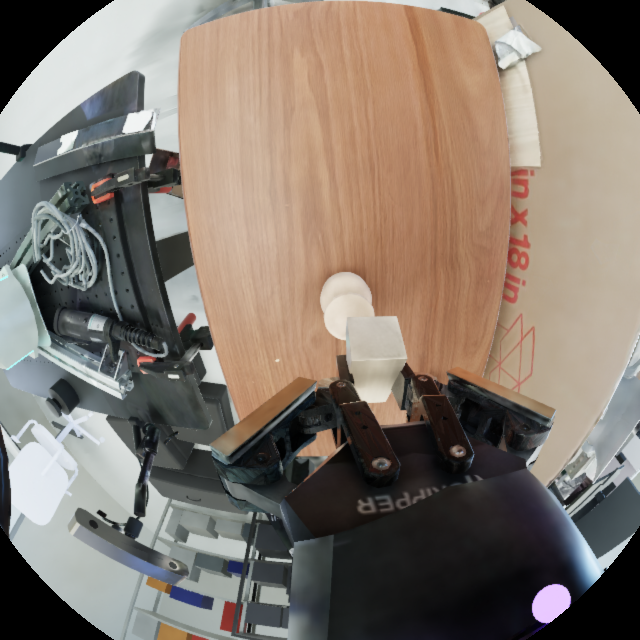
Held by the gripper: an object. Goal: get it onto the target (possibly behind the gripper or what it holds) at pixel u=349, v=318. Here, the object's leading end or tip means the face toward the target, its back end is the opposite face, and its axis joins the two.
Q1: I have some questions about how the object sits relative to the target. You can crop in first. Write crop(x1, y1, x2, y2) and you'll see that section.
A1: crop(270, 280, 420, 430)
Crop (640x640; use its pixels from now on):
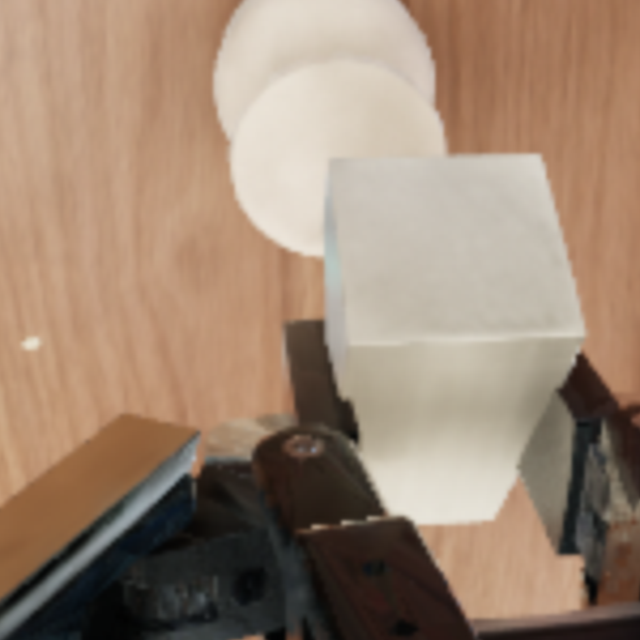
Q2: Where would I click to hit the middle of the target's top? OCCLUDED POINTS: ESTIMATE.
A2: (339, 164)
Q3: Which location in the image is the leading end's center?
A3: (410, 280)
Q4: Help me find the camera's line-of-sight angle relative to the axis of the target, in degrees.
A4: 25 degrees
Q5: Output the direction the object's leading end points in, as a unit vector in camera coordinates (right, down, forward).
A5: [-0.01, -0.77, 0.63]
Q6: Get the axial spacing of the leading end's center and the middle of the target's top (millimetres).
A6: 40.5 mm
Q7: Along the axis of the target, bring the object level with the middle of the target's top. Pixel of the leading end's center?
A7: (382, 169)
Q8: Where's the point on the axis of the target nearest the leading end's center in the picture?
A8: (358, 275)
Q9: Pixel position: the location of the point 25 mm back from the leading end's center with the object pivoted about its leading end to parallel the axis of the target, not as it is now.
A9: (433, 375)
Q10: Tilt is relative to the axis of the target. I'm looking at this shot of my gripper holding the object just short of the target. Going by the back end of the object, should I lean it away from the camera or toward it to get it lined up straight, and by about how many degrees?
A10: Toward the camera, 26°
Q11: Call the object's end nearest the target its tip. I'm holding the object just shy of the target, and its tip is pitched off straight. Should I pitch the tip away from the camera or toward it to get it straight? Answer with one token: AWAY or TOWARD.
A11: AWAY
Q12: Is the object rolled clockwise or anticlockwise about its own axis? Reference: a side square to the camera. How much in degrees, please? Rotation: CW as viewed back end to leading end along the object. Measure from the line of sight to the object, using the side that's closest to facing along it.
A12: Clockwise, 11 degrees
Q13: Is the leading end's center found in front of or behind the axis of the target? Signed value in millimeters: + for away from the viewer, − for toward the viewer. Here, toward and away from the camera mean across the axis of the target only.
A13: 3.0
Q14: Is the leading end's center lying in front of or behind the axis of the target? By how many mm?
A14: Behind, 3.0 mm
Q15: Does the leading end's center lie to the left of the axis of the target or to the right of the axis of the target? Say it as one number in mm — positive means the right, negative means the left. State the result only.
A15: 7.6
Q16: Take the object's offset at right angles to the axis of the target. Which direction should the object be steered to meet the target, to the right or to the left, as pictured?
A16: It should be steered to the left.
